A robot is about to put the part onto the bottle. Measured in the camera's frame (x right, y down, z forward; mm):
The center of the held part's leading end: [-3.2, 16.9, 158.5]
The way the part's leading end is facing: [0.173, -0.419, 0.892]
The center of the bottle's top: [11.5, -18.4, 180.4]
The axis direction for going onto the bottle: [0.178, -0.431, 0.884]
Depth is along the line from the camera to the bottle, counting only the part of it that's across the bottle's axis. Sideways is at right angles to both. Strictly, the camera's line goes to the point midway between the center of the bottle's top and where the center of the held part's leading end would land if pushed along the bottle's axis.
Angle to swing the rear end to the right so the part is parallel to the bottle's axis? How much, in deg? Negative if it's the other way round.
0
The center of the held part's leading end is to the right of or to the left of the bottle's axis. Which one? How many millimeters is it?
1.2 mm left
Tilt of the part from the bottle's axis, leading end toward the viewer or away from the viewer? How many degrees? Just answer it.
1° away
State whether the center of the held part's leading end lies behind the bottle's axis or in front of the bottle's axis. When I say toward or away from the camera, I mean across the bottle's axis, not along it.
Behind
